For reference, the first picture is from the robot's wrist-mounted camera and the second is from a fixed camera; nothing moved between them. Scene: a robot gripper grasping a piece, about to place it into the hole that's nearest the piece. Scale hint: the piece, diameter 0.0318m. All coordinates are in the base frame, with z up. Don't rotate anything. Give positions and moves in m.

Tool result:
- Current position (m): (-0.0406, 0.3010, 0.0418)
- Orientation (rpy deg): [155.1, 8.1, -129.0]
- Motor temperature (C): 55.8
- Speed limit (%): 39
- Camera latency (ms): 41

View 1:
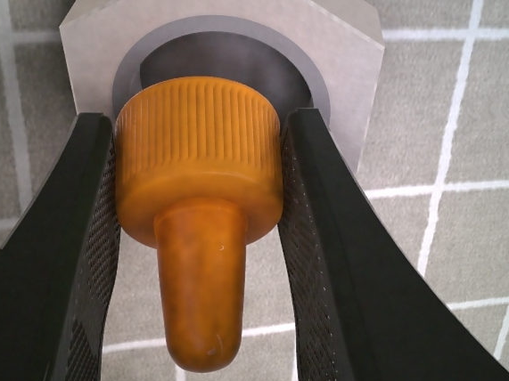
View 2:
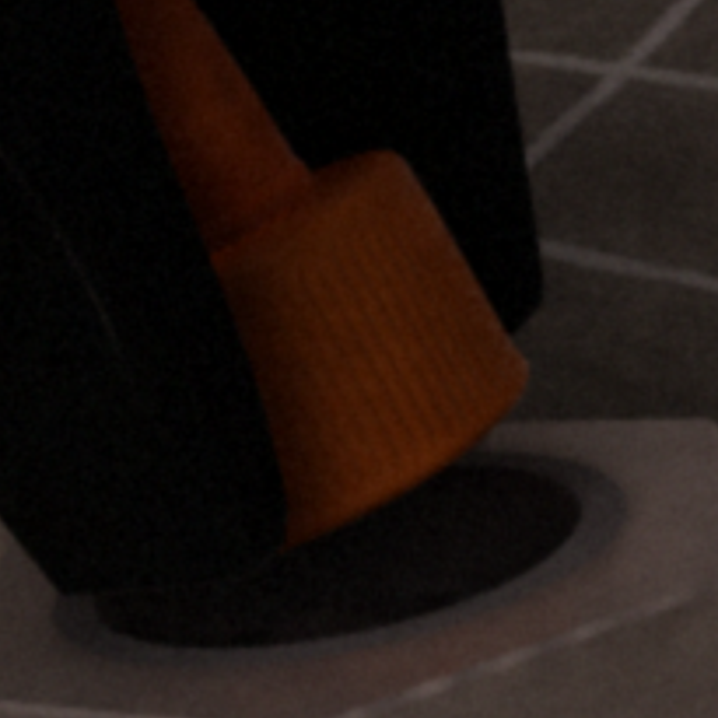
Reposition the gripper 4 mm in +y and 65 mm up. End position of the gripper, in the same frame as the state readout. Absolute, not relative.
(-0.0406, 0.3050, 0.1068)
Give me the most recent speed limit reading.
39%
